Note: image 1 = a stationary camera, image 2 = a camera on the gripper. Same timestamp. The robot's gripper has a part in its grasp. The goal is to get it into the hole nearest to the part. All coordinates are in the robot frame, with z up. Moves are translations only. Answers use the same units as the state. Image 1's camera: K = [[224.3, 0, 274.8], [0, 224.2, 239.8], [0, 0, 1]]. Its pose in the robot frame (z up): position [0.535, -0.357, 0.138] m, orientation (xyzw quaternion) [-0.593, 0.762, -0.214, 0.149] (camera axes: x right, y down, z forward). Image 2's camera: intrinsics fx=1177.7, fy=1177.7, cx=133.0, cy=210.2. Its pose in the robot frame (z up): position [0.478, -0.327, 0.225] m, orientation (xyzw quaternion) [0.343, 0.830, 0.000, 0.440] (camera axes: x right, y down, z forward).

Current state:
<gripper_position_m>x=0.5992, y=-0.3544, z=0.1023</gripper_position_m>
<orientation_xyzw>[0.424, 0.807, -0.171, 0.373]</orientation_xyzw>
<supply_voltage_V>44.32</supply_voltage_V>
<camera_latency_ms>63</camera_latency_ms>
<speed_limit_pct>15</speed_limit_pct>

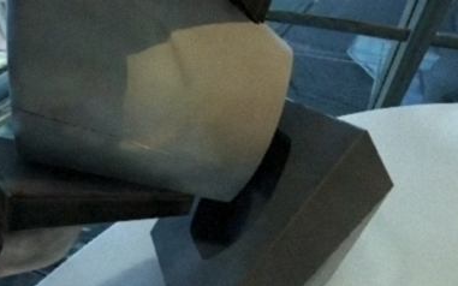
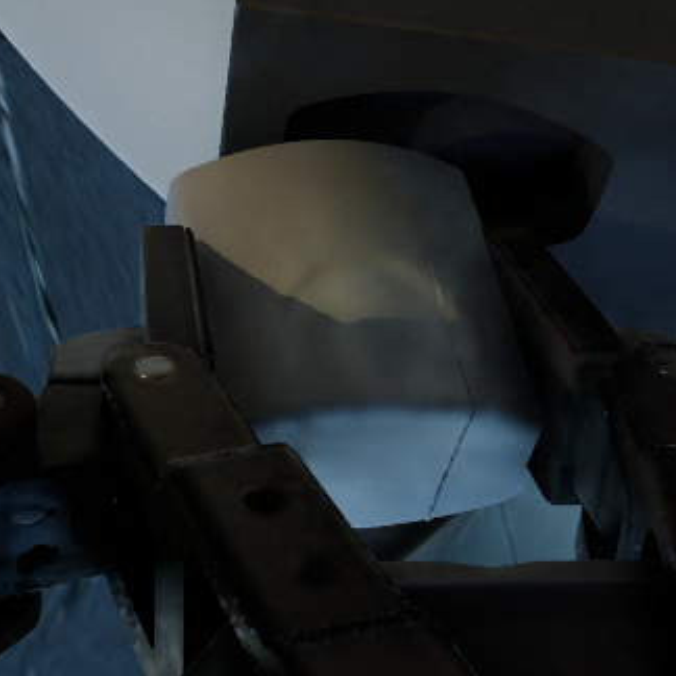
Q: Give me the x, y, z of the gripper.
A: x=0.5992, y=-0.3544, z=0.1023
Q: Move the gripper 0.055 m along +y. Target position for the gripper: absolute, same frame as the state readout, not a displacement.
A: x=0.5992, y=-0.2994, z=0.1023
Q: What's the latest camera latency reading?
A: 63 ms
